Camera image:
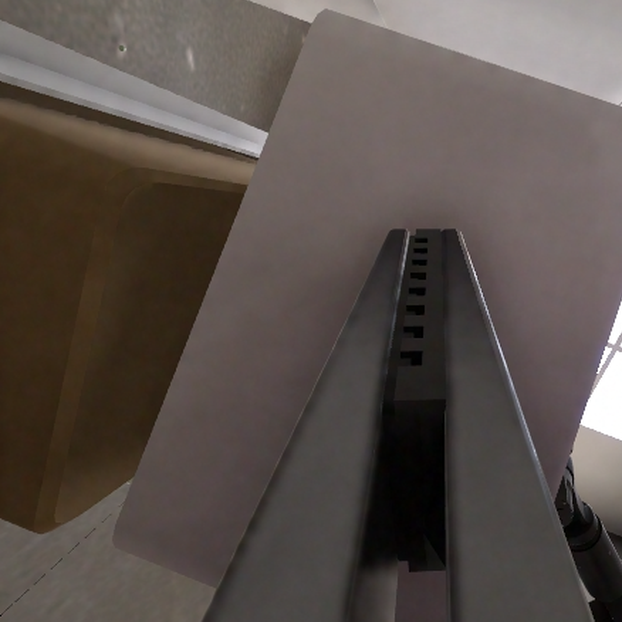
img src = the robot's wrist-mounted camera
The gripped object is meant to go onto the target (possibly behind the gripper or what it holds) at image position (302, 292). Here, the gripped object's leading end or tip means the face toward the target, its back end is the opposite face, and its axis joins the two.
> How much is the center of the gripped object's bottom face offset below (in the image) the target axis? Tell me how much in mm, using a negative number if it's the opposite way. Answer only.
-11.3
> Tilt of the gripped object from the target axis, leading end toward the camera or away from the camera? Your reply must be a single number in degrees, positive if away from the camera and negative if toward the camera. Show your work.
If it were straight, the gripped object would be seen about 77° from end-on
It's seen about 76° from end-on
Its back end leans 77 - 76 = 1° toward the camera, so its leading end points away from the camera
Answer: +1
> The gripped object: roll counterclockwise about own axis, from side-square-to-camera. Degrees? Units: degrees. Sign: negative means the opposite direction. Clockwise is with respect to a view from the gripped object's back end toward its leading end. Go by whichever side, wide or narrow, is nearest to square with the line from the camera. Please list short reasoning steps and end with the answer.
Across its leading end, its midline runs from [319, 408] to [406, 173]
Square to the camera, that would run from [317, 409] to [407, 176]
So it's rolled about 3° counterclockwise
Answer: +3
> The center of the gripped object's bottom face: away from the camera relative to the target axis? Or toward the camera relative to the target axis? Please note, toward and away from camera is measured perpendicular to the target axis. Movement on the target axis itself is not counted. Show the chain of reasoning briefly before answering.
Leading end at [363, 289], target at [302, 292]
Gap along the axis ≈ 19.5 mm
Pushed straight on, it lands at [326, 274]
Its miss has a component of 14.6 px away from the camera
Scale that way ≈ 0.79 px/mm
Offset = 14.6 / 0.79 = 18.5 mm
Answer: Away
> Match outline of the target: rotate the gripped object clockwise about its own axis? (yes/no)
No
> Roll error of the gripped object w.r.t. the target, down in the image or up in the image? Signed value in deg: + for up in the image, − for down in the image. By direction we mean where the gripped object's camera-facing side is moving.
+12
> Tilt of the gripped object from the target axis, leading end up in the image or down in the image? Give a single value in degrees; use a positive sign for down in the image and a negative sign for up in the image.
+1
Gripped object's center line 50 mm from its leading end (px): [462, 325]
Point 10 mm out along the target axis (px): [324, 301]
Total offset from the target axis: 21.8 mm
